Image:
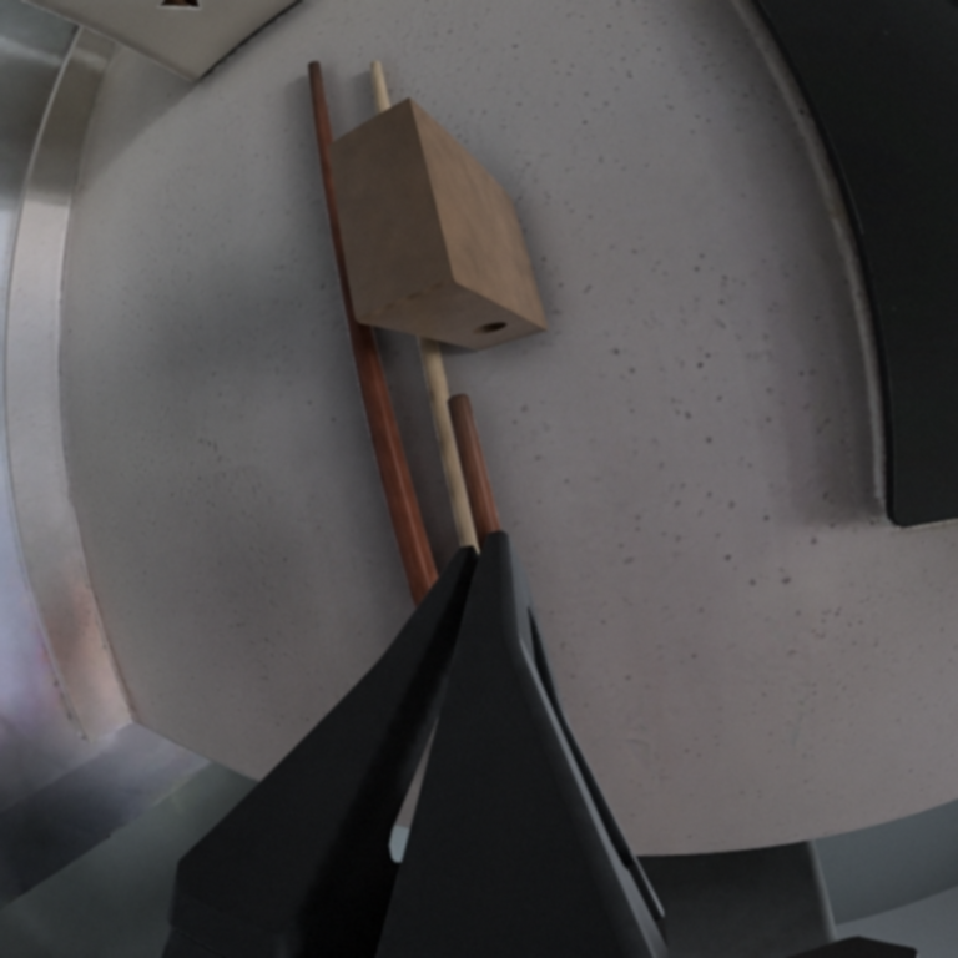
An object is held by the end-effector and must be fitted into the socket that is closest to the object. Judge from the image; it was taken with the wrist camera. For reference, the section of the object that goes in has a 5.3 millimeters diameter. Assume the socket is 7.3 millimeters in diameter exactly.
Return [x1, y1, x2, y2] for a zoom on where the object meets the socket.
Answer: [310, 280, 550, 520]
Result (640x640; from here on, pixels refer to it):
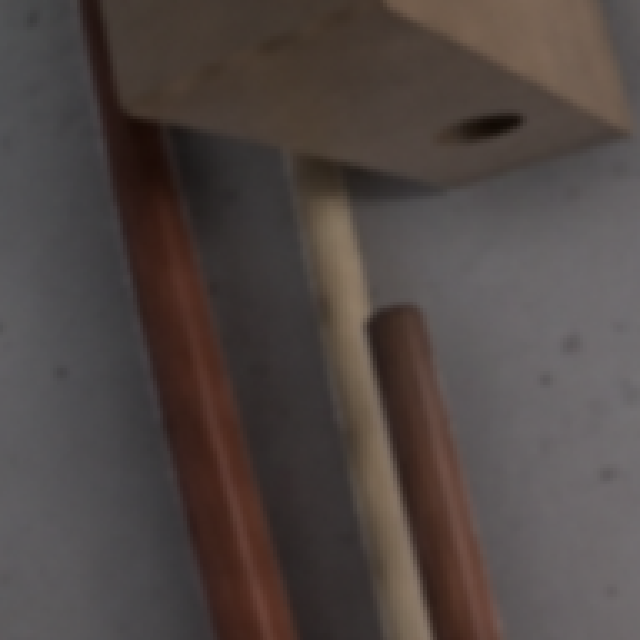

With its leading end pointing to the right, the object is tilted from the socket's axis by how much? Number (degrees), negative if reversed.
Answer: 0

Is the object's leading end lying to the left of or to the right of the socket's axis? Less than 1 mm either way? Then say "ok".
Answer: Left

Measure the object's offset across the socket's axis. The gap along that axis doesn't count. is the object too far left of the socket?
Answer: yes
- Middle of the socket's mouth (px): [479, 129]
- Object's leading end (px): [390, 309]
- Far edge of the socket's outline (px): [479, 140]
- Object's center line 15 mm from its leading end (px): [435, 502]
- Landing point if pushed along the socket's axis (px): [355, 153]
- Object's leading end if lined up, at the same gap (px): [515, 283]
